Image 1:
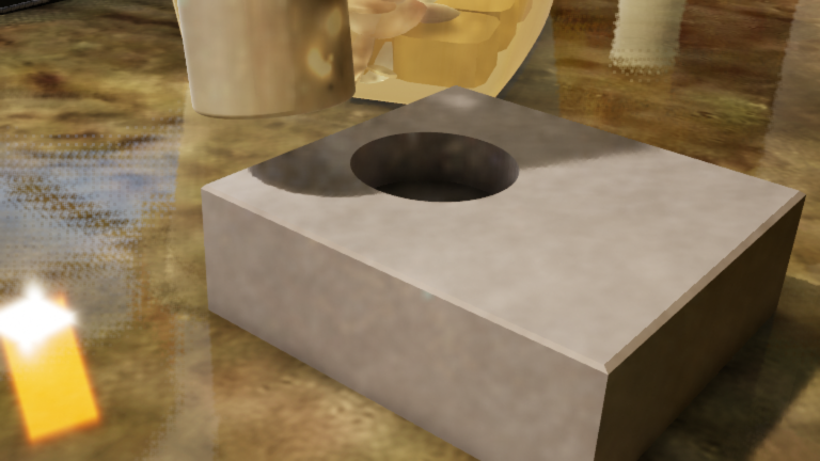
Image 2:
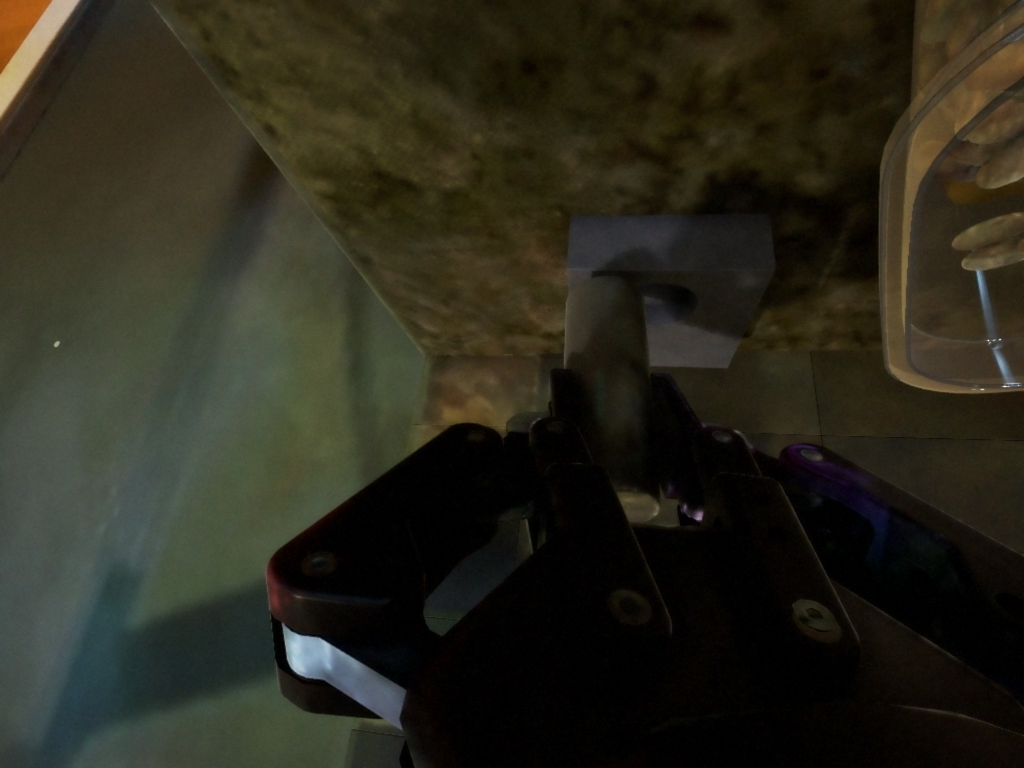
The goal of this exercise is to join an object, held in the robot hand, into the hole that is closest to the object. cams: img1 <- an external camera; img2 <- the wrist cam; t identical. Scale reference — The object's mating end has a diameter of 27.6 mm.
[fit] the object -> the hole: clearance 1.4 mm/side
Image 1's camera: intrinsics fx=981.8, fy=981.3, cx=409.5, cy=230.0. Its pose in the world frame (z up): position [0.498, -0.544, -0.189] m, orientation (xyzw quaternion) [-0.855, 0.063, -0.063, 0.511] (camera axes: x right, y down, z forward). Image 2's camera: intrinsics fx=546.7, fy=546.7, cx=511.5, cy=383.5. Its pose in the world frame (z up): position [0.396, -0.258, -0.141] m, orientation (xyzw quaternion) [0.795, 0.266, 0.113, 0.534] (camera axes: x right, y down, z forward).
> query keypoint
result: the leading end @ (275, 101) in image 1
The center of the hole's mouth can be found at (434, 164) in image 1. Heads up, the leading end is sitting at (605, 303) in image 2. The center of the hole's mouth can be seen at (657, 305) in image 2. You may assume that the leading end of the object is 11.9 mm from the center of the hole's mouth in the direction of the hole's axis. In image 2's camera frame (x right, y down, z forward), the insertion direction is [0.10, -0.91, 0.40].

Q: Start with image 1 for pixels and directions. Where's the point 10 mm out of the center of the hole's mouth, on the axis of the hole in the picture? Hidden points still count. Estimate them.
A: (438, 112)
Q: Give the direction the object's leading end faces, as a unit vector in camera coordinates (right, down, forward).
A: [0.07, 0.94, 0.33]
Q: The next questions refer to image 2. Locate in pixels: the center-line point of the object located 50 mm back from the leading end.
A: (607, 423)
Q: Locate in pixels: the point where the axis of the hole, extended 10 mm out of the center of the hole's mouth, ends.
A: (657, 327)
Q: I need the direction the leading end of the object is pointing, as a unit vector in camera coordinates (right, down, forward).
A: [0.08, -0.82, 0.57]
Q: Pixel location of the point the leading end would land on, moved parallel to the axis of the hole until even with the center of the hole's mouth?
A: (606, 275)
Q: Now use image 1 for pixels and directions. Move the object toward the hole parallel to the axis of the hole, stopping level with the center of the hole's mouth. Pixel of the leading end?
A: (276, 165)
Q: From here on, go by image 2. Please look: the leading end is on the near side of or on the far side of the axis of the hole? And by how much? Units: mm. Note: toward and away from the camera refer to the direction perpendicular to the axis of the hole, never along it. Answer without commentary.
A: Near side, 20.6 mm
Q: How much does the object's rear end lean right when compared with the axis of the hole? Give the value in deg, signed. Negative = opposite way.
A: 3.2
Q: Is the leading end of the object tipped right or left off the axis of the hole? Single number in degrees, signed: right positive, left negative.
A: -3.2
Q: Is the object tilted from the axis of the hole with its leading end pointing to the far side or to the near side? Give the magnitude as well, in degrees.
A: Far side, 10.5°
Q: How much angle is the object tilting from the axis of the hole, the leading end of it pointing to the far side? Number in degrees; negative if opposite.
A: 10.5
